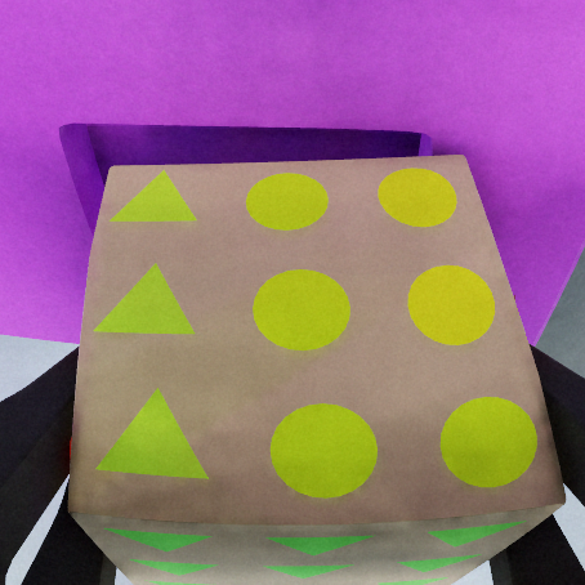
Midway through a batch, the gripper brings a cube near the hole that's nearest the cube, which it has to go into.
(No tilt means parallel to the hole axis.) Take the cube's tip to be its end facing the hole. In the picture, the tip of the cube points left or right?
left

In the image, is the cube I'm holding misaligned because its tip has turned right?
No

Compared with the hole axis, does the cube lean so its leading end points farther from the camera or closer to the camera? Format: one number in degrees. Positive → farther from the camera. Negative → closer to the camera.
1

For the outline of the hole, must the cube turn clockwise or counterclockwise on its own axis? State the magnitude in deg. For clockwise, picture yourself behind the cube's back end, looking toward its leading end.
0°

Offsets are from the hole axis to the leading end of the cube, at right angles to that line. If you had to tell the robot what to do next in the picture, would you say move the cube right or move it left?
I'd say move it left.
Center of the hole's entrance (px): (250, 246)
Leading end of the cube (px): (293, 266)
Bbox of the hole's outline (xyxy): [52, 122, 436, 331]
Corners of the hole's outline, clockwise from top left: (52, 122), (436, 129), (399, 331), (125, 320)
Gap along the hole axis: 0.41 cm
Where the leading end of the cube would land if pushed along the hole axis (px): (294, 249)
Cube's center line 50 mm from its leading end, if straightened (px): (278, 533)
